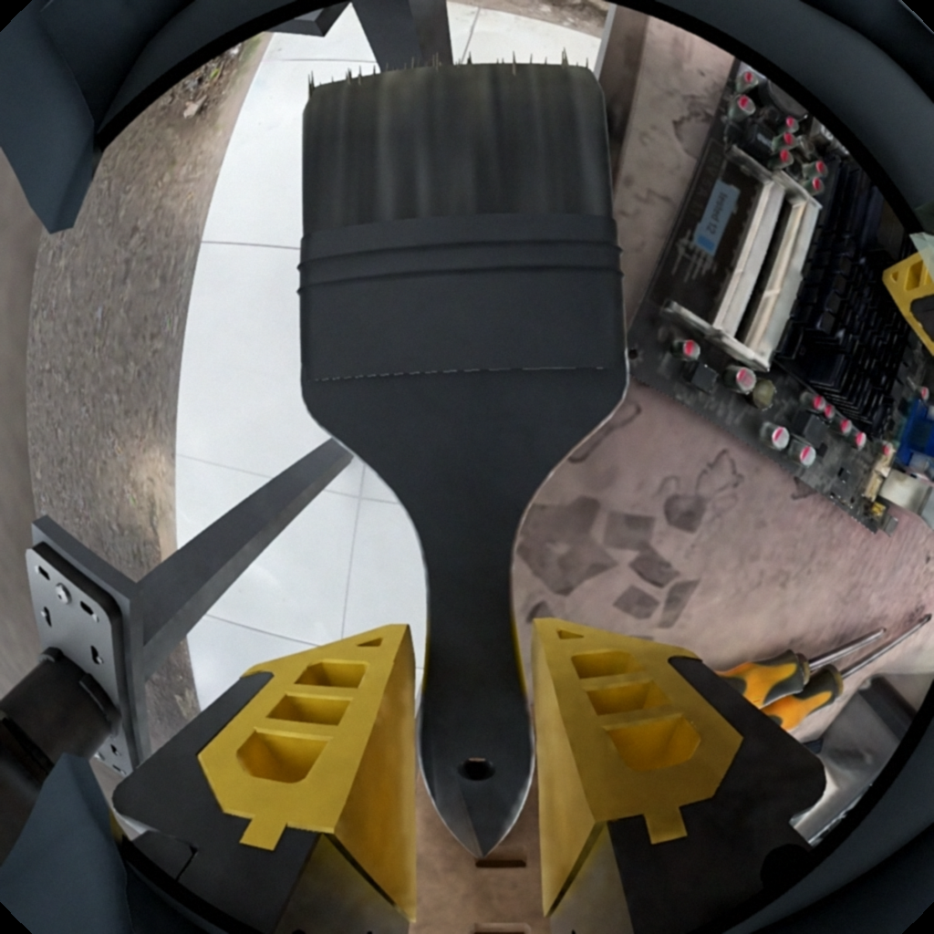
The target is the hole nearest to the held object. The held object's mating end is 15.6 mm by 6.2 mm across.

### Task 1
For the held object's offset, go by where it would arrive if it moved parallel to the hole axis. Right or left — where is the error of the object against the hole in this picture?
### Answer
Left
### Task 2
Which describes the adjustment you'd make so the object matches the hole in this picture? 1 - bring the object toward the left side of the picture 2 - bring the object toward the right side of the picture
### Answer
2
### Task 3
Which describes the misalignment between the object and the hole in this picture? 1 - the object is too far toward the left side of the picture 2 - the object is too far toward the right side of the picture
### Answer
1
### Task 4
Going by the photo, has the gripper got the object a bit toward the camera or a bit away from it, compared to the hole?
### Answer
A bit toward the camera, 0.8 mm.
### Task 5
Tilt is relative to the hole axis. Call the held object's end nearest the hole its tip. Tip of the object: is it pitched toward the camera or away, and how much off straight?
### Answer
Toward, 7°
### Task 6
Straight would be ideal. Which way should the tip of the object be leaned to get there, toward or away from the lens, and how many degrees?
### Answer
Away from the lens, 7°
